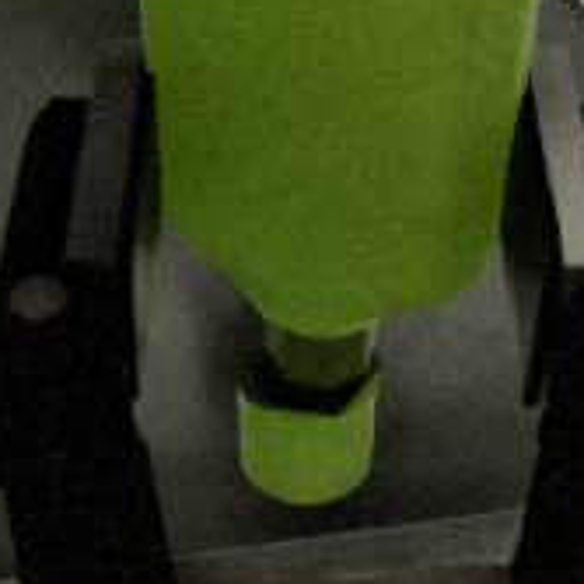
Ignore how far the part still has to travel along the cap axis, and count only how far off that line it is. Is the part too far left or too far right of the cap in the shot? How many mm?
Right, 1.6 mm

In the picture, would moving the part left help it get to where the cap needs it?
Yes

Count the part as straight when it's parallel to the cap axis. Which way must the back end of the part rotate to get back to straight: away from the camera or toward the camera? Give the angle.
Away from the camera, 11°

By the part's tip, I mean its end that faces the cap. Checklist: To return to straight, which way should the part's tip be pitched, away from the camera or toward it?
The tip should be pitched 11° toward the camera.
